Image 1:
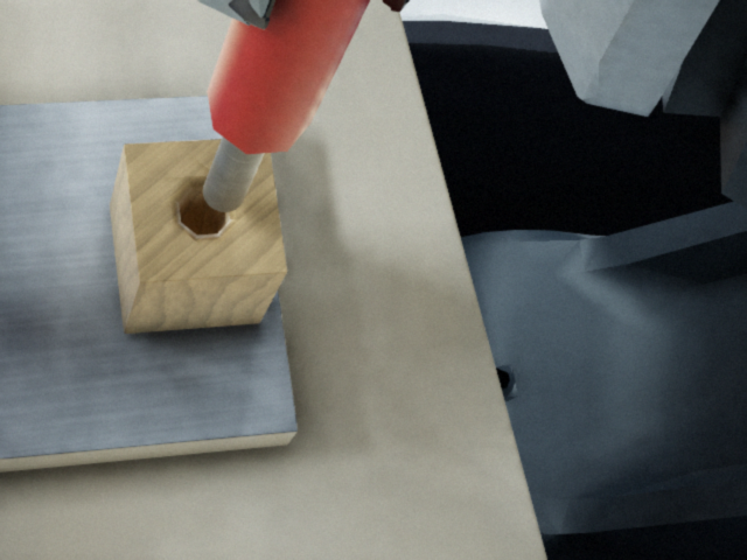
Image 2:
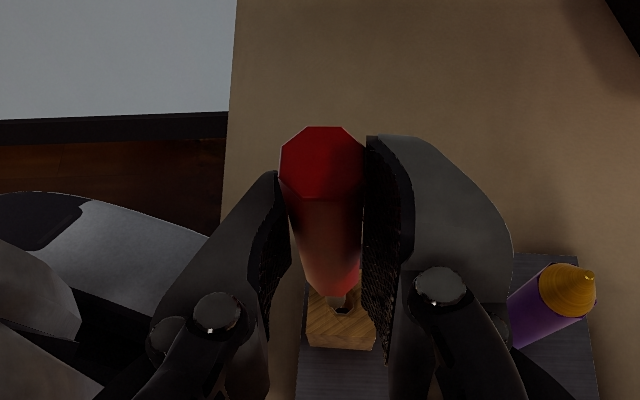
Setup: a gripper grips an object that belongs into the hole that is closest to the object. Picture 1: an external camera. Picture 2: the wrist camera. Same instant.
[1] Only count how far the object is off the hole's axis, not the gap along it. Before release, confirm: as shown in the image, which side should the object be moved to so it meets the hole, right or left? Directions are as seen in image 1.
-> Left
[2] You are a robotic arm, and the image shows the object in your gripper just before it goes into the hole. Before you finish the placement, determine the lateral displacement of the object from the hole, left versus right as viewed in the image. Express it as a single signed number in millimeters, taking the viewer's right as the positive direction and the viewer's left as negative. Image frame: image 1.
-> +2 mm
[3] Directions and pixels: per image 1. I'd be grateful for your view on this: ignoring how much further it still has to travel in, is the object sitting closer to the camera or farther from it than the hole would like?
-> farther
